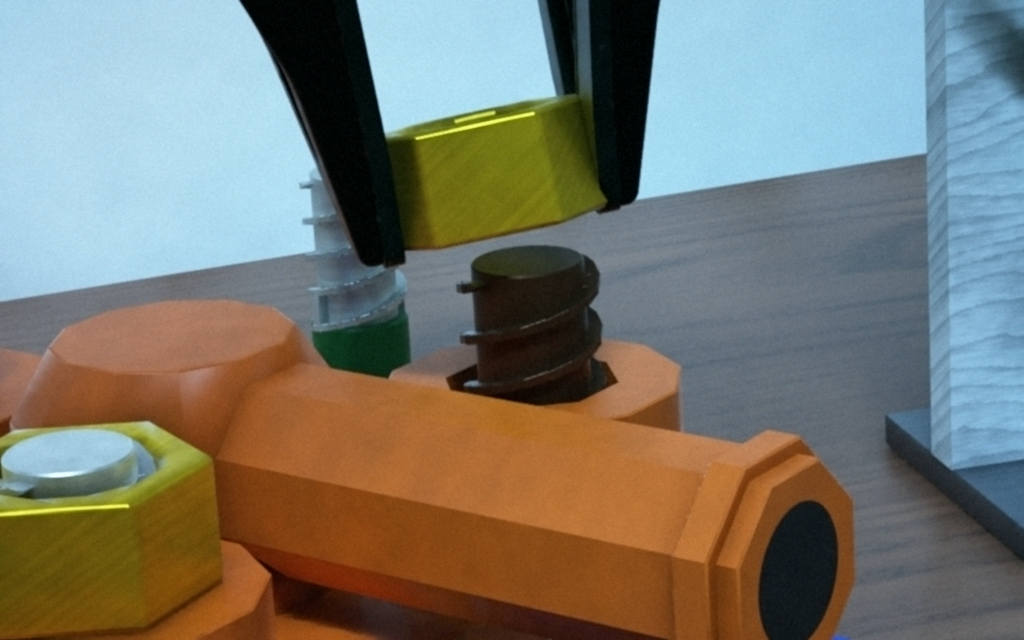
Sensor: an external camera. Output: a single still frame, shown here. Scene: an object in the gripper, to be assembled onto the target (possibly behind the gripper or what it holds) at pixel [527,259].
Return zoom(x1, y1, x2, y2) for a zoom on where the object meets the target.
zoom(360, 40, 680, 360)
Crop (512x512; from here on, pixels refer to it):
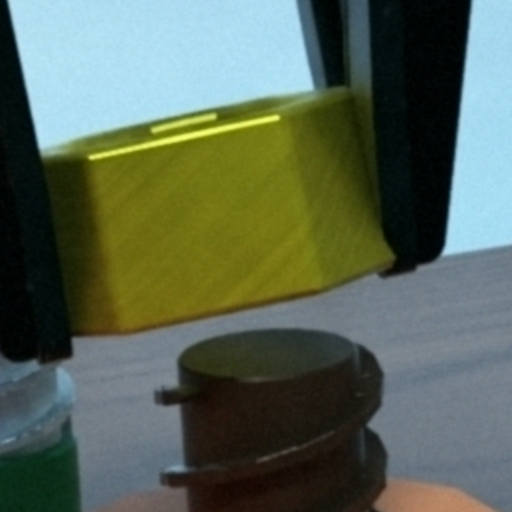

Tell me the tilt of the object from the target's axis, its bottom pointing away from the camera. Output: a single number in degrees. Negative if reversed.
-10

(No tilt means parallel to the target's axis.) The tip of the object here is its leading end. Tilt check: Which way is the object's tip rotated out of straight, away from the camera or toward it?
The tip is rotated 10° toward the camera.

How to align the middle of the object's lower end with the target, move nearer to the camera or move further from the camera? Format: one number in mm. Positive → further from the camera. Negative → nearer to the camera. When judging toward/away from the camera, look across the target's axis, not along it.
0

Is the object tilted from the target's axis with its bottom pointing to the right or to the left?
right

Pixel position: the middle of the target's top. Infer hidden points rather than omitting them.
[267, 351]

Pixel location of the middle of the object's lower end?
[220, 301]

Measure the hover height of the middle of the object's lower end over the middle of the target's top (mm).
5

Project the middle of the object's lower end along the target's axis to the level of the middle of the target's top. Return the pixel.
[223, 353]

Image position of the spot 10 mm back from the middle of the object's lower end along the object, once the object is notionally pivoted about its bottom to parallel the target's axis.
[213, 190]
